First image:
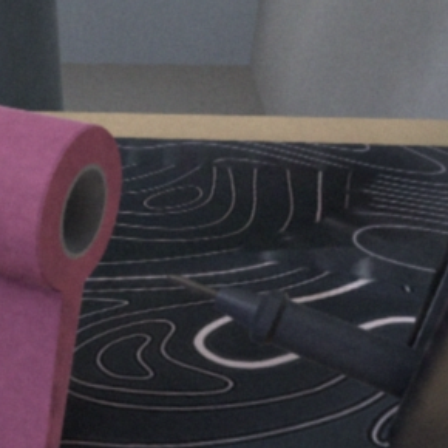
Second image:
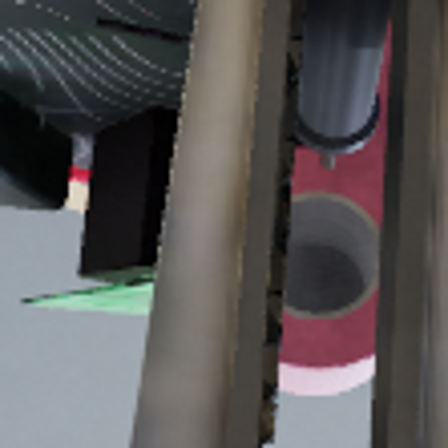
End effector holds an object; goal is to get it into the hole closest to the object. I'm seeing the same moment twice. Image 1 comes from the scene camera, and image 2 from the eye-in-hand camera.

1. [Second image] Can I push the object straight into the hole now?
No. Swing the object's back end 7° toward the bottom of the picture, pivoting on its leading end. Shift the object 8 mm toward the bottom of the picture. Then slide it straight in.

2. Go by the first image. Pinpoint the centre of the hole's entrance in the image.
[85, 212]

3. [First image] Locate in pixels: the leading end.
[165, 274]

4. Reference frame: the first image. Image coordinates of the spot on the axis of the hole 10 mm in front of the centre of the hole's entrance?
[135, 225]

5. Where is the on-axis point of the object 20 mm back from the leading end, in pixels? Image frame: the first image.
[274, 319]

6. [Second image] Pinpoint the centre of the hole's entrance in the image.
[317, 255]

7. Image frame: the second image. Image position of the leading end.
[327, 168]

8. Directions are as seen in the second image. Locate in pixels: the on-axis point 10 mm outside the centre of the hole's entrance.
[318, 242]

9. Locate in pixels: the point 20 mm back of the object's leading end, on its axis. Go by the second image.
[334, 106]

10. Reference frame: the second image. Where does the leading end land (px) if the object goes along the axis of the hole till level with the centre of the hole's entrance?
[324, 195]

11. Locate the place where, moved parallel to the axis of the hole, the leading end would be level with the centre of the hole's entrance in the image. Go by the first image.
[85, 251]
